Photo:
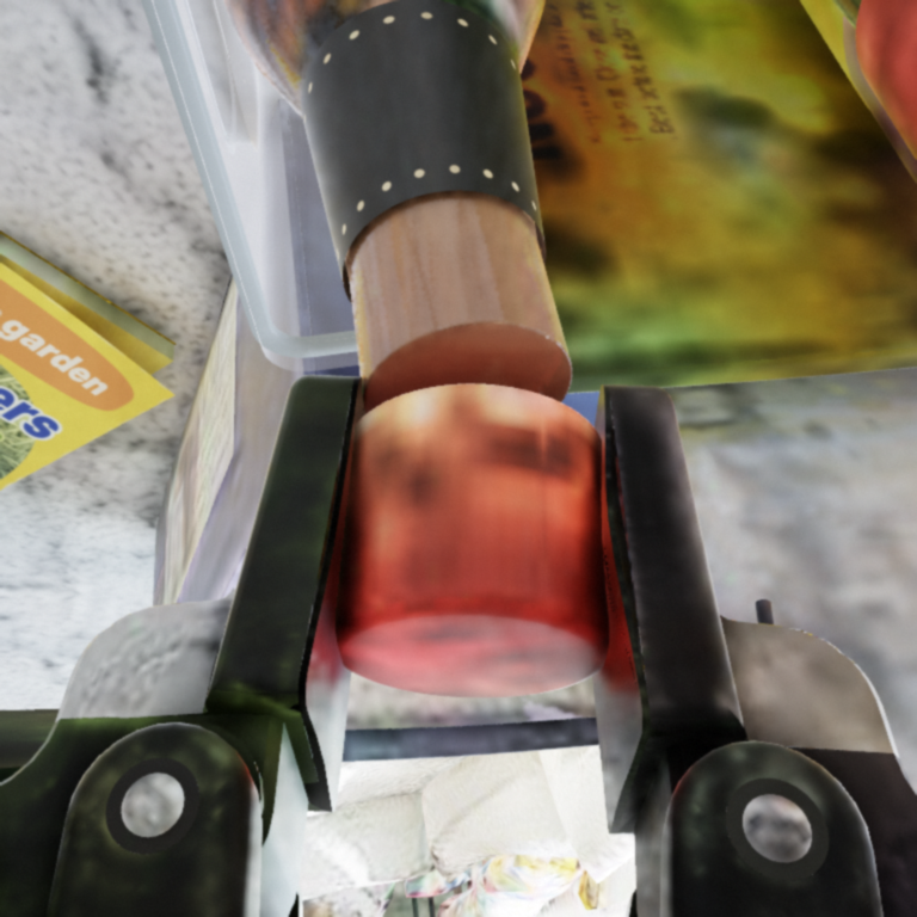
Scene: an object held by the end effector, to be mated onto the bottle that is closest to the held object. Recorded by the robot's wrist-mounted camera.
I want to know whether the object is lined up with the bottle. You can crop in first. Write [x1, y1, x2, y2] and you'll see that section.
[150, 320, 640, 810]
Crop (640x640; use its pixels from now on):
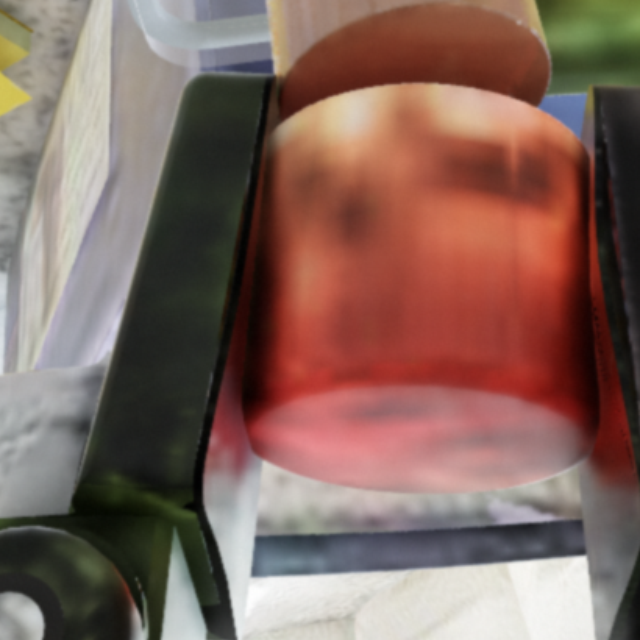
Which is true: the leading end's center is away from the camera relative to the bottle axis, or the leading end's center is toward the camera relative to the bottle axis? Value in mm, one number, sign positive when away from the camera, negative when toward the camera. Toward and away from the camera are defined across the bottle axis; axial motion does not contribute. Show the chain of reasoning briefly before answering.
Leading end at (423, 180), bottle at (416, 96)
Gap along the axis ≈ 5.6 mm
Pushed straight on, it lands at (412, 121)
Its miss has a component of 23.5 px away from the camera
Scale that way ≈ 7.43 px/mm
Offset = 23.5 / 7.43 = 3.2 mm
Answer: 3.2
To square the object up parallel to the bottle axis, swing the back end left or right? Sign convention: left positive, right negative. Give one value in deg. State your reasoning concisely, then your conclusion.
Leading end at (423, 180)
20 mm back along its center line: (418, 433)
If it were straight, that would be at (471, 428)
The difference has a component of 53.2 px left
At about 14.79 px/mm, that's 53.2 / 14.79 = 3.6 mm
Its back end leans asin(3.6 / 20) = 10° that way, so its leading end points right
Answer: -10
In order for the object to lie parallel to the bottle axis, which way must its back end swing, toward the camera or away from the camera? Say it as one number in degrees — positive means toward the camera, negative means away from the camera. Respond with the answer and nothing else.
0
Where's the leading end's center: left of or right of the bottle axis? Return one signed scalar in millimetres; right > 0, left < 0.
-0.7
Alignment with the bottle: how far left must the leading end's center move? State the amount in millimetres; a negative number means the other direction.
-0.7
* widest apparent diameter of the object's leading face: 336 px
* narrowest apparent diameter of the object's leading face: 175 px
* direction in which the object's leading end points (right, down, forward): [0.03, -0.86, 0.51]
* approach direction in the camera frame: [-0.15, -0.84, 0.53]
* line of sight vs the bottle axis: 54°
